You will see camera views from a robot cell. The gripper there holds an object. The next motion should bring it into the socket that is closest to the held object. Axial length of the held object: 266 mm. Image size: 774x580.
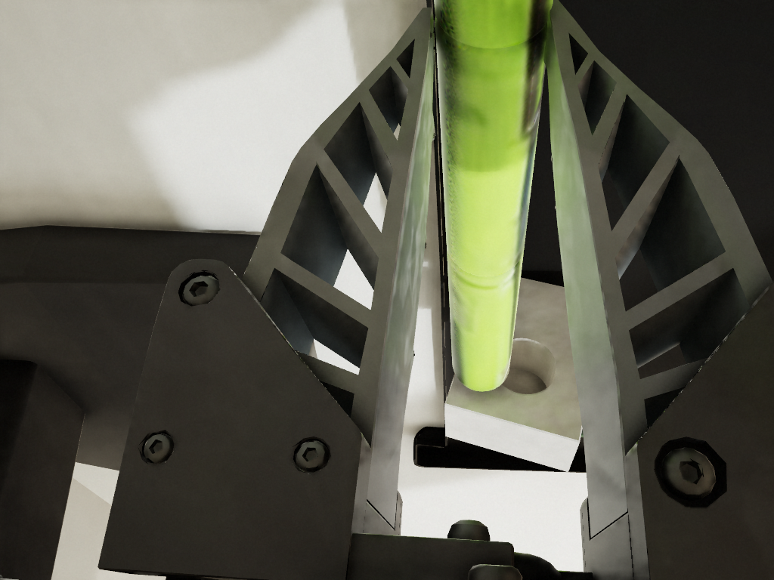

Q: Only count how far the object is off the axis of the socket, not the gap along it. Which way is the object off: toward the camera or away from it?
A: Toward the camera, 5 mm.
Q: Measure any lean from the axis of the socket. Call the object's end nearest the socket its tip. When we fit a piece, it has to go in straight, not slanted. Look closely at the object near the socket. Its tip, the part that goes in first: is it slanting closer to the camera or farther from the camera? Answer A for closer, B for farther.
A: B
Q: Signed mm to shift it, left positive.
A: -14 mm
